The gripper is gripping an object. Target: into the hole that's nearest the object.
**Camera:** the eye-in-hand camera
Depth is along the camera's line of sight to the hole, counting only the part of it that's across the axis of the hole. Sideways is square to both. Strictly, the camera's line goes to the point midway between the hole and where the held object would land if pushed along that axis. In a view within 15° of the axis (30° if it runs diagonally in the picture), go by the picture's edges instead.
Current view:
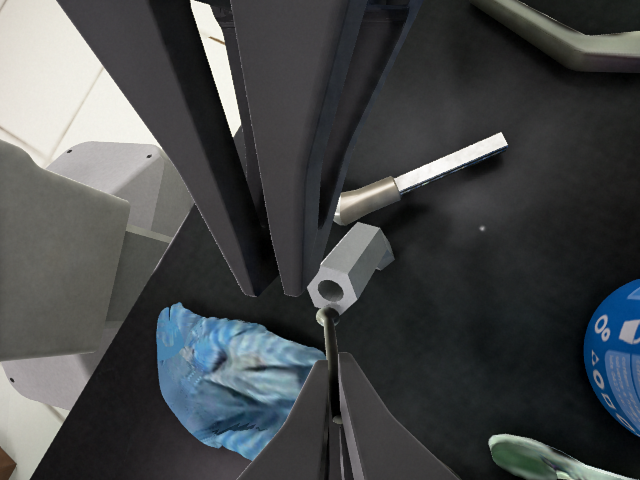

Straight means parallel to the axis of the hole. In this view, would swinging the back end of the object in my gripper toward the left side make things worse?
No
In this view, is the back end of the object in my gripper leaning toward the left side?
No
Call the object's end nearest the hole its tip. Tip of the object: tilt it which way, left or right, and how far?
17° to the right
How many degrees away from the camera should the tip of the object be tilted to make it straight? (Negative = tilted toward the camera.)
-14°
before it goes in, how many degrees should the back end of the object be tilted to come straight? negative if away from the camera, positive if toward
-14°
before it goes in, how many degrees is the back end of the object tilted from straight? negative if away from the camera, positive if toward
+14°
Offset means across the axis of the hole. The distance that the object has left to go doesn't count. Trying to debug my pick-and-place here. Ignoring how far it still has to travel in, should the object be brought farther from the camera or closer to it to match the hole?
Closer
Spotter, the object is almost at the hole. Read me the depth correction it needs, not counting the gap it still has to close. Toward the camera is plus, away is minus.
+7 mm
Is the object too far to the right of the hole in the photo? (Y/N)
Y
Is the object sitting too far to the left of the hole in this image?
No
